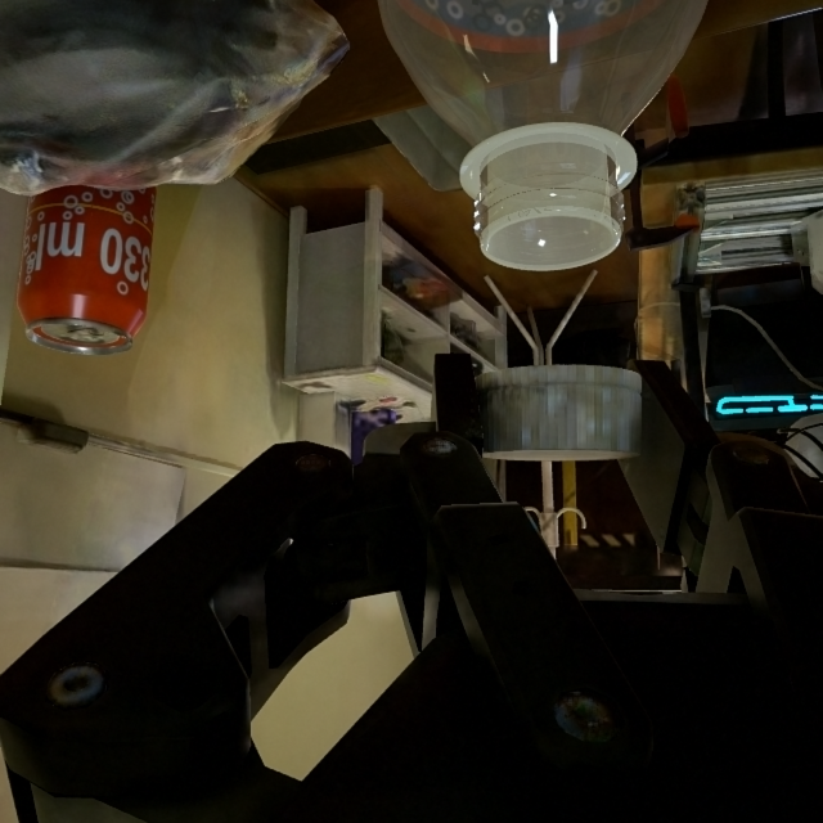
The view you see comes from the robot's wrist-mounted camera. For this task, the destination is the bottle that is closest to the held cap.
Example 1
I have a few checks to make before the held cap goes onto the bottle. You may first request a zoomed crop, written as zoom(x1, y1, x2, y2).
zoom(340, 120, 730, 510)
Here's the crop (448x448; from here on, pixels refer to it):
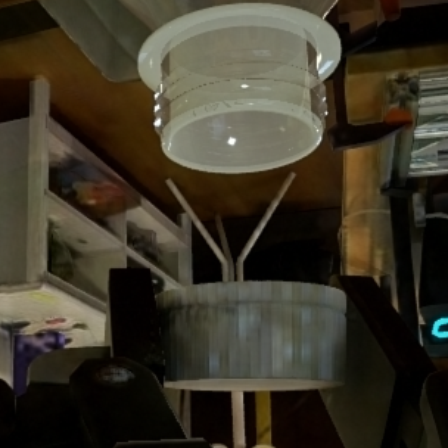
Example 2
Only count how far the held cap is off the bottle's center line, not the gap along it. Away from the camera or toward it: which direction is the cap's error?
Away from the camera.
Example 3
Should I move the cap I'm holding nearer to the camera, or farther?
I should move it nearer.
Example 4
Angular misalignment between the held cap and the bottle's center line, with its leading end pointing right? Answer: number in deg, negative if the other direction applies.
1.1
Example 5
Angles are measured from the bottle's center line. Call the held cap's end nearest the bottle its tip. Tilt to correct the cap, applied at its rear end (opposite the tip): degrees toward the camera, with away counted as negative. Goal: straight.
5.8°
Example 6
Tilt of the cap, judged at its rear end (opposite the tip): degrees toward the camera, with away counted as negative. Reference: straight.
-5.8°
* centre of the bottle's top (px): (240, 143)
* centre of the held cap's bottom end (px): (248, 296)
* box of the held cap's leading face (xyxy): [155, 279, 345, 309]
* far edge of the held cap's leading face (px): (249, 310)
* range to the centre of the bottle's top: 16.0 cm
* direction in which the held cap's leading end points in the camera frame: [0.01, -0.99, 0.12]
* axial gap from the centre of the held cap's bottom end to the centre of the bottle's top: 22 mm
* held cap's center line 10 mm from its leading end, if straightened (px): (250, 356)
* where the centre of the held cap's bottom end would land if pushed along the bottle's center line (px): (244, 168)
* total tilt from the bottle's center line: 5.9°
